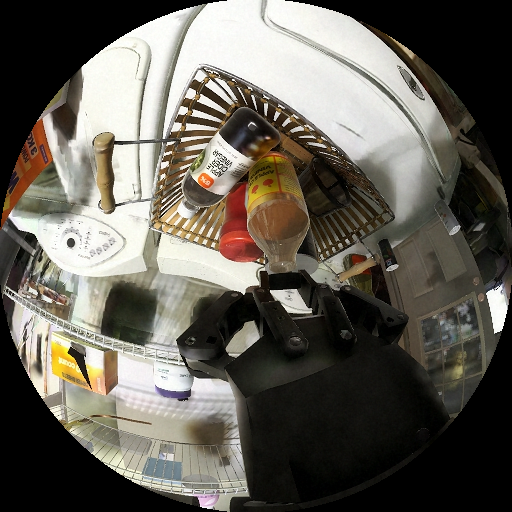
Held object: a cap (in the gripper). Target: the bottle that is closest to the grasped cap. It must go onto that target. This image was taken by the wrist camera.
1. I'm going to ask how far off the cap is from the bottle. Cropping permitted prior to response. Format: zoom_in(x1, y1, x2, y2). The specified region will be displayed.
zoom_in(230, 230, 330, 330)
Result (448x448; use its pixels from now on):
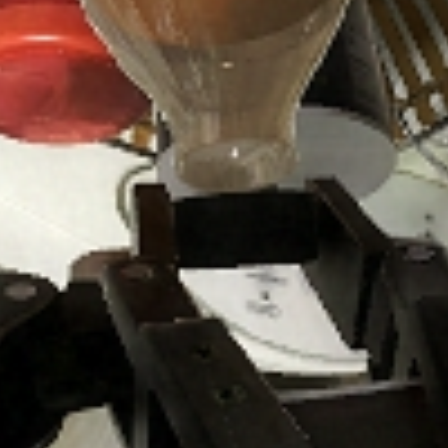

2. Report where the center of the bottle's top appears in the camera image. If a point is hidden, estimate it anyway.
(236, 167)

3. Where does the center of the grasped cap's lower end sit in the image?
(242, 198)

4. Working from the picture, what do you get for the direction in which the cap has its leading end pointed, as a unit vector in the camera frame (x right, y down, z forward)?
[-0.04, -0.98, 0.20]

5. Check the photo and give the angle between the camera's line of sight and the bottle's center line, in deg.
63.3°

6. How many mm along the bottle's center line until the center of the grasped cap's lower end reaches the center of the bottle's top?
8 mm

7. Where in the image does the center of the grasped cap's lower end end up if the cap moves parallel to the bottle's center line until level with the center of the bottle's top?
(239, 161)

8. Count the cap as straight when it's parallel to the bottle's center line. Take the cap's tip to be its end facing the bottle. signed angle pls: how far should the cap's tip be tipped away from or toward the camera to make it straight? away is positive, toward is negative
+19.5°

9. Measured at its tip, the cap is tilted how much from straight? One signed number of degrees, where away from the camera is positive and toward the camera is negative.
-19.5°

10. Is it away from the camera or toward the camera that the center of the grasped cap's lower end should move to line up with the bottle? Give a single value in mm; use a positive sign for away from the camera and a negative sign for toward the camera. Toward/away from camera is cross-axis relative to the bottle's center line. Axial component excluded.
+3

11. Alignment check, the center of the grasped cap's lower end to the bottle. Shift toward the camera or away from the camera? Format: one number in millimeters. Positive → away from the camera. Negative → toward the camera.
+3
